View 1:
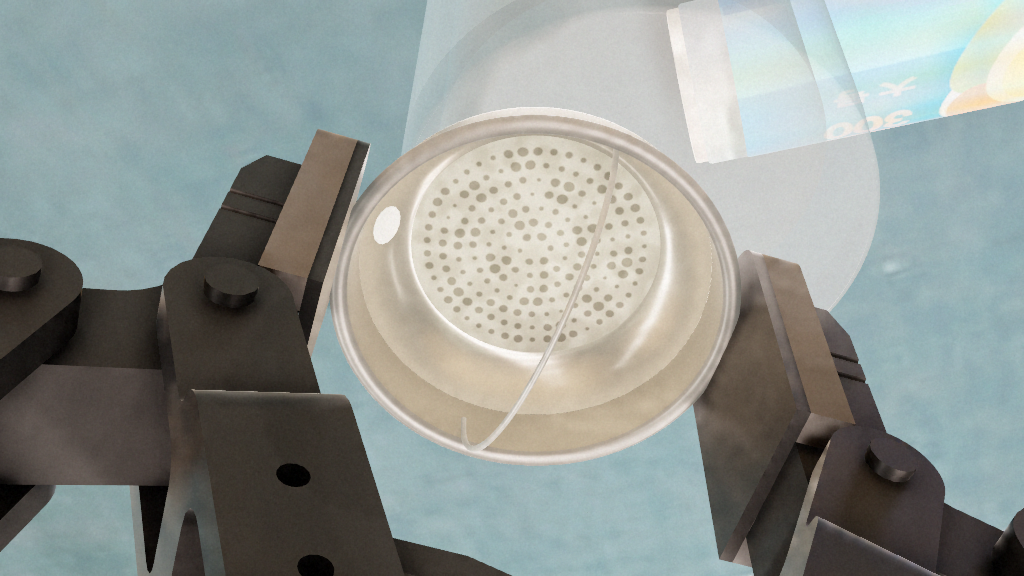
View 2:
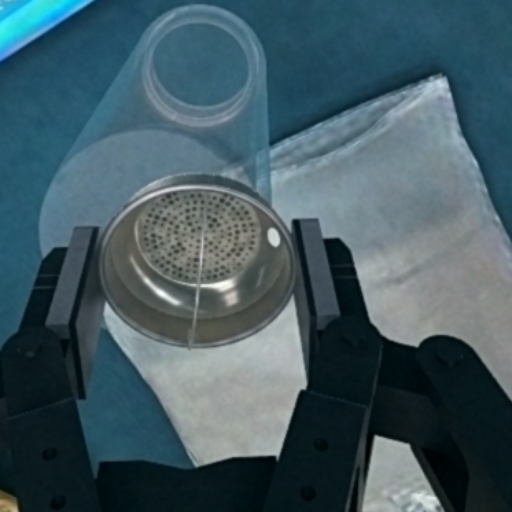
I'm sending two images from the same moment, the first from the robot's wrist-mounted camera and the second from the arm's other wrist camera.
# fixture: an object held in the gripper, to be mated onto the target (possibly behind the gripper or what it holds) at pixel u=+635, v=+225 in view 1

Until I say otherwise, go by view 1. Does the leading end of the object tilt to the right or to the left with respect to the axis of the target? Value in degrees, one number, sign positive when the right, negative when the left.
-1
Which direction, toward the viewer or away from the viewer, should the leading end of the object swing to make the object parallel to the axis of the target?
Toward
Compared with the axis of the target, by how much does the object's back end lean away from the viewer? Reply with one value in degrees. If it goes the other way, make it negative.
-8
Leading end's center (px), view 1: (535,248)
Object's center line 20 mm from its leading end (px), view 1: (533,329)
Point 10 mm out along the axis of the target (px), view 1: (639,271)
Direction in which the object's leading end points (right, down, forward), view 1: [0.03, -0.52, 0.85]
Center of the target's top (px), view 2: (154,239)
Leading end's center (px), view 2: (199,233)
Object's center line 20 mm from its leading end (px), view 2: (196,283)
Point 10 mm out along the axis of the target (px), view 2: (149,258)
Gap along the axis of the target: 4.7 mm
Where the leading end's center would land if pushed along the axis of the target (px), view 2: (200,225)
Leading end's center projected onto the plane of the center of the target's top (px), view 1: (535,227)
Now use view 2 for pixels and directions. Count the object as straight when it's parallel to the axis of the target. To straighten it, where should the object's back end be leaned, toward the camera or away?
It should be leaned toward the camera.
